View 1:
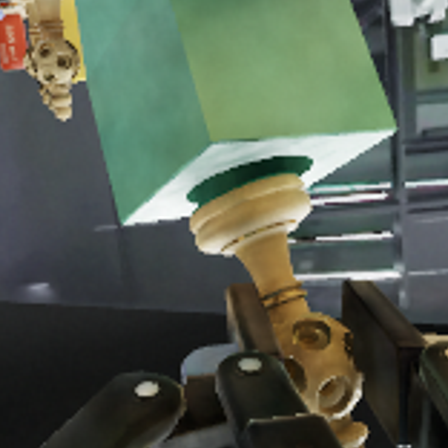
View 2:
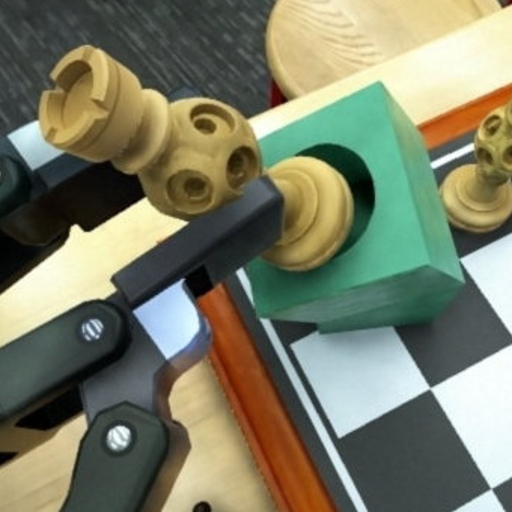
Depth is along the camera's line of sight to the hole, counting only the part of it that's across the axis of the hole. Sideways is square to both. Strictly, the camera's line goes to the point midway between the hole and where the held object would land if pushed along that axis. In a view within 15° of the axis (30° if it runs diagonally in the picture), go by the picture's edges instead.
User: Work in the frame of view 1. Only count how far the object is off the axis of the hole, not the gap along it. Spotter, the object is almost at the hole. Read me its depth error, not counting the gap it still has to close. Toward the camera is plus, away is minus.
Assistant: +4.9 mm
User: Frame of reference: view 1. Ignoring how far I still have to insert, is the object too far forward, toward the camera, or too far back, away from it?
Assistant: It's too far forward.
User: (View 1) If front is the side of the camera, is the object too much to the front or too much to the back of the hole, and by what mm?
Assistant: Too much to the front, 4.9 mm.
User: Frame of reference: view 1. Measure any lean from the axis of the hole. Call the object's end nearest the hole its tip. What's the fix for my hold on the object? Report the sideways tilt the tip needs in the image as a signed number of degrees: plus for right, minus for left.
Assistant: 4°
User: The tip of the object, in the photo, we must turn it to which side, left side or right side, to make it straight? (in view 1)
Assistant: right
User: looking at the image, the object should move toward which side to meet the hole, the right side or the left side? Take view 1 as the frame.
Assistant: the right side
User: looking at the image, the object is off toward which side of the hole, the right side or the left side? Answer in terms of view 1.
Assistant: the left side
